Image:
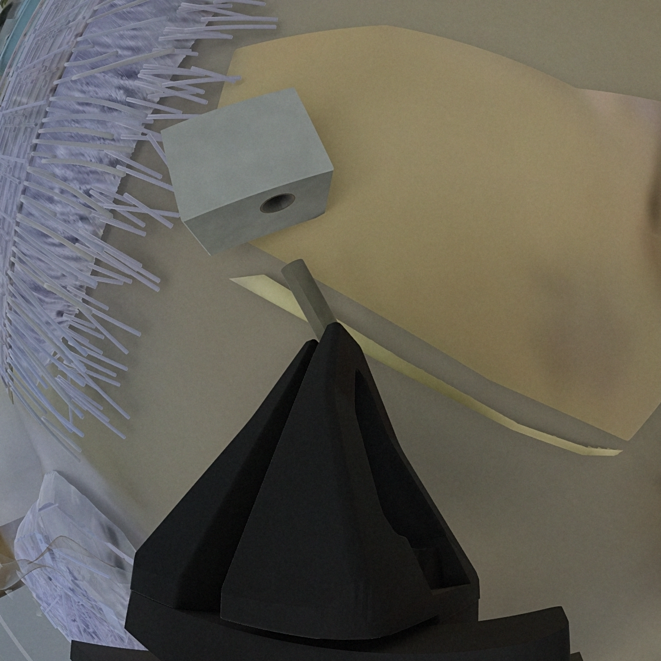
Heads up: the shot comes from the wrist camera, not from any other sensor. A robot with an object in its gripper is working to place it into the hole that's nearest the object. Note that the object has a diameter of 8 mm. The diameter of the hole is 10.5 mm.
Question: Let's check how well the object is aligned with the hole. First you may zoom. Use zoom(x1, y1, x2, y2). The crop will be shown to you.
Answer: zoom(190, 150, 400, 360)
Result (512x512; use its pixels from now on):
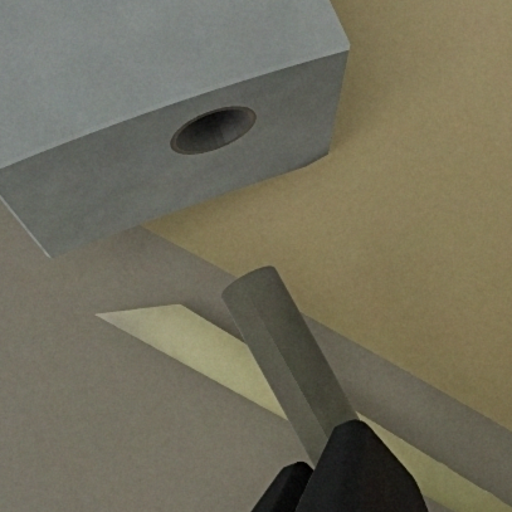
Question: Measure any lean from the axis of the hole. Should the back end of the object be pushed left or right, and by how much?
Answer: Left, 8°
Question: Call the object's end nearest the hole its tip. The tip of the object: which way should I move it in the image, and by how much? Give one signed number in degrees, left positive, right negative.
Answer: -8°
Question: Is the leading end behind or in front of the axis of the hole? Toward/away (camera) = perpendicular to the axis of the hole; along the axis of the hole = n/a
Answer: behind
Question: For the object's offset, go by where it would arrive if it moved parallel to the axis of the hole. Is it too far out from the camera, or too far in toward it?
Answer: Too far out from the camera, 2 mm.
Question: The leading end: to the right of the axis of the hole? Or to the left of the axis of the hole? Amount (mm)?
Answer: 3 mm left
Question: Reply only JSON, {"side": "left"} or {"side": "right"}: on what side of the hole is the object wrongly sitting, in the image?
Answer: {"side": "left"}
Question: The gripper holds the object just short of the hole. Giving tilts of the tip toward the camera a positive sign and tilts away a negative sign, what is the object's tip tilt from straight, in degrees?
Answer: +2°
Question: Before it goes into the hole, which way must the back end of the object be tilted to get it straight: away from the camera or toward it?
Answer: The back end must be tilted 2° toward the camera.
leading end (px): [247, 280]
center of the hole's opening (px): [213, 131]
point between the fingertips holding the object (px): [348, 470]
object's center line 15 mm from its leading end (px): [302, 381]
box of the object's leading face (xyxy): [219, 264, 274, 296]
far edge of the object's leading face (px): [249, 286]
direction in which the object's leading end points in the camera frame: [-0.49, -0.87, 0.01]
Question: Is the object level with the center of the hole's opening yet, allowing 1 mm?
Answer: no
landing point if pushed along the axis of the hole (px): [195, 143]
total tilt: 8 deg
